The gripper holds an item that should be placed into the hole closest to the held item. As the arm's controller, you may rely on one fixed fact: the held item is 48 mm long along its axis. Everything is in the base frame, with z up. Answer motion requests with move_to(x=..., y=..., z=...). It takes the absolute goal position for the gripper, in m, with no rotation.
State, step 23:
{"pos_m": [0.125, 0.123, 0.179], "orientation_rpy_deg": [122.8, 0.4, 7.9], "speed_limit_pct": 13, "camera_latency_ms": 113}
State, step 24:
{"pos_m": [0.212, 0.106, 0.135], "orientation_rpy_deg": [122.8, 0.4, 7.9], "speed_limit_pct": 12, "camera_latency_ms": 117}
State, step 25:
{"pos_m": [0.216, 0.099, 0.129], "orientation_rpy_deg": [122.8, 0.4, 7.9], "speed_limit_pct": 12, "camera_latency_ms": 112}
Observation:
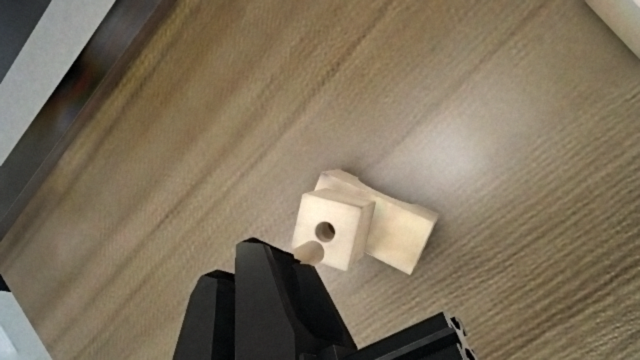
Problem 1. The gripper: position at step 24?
[0.212, 0.106, 0.135]
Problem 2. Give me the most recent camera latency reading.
112 ms
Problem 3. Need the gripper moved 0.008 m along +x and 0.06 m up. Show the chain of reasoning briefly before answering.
Now at [0.216, 0.099, 0.129]
Move by [0.008, 0.000, 0.060]
x: 0.216 + 0.008 = 0.224
y: 0.099 + 0.000 = 0.099
z: 0.129 + 0.060 = 0.189
=> move_to(x=0.224, y=0.099, z=0.189)
